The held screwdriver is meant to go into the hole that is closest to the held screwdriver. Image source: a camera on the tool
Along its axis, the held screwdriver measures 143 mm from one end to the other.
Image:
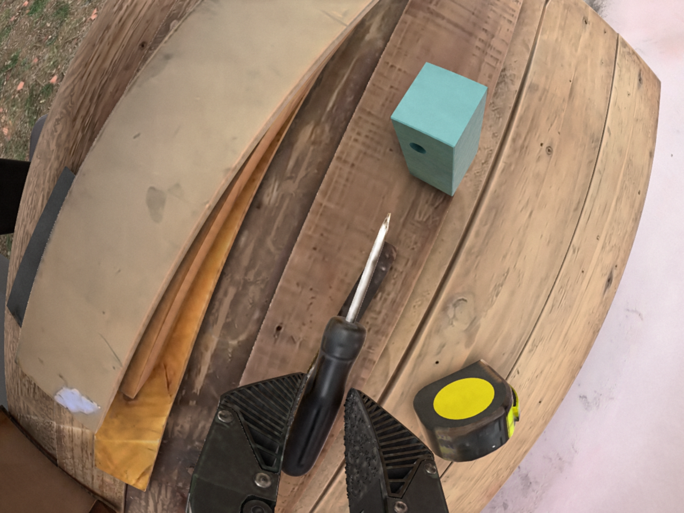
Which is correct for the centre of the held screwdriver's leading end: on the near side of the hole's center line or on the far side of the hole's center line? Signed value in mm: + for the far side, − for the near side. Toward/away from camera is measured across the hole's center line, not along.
-2.3

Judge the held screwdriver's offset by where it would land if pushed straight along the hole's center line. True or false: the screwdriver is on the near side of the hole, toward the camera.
True

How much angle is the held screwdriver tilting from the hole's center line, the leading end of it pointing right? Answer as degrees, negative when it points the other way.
-11

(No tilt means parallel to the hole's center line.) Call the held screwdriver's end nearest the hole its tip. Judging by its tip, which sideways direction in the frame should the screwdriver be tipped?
Right

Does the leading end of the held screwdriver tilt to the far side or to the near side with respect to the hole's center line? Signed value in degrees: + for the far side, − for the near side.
3

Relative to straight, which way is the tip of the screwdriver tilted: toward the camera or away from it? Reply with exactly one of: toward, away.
away
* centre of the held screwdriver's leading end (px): (389, 213)
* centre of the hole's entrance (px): (417, 148)
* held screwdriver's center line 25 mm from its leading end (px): (370, 265)
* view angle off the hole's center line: 72°
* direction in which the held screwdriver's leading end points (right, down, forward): [0.35, -0.94, -0.01]
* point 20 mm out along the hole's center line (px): (396, 183)
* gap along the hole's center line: 34.0 mm
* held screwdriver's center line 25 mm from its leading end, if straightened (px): (361, 260)
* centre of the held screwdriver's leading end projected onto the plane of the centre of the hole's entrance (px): (426, 151)
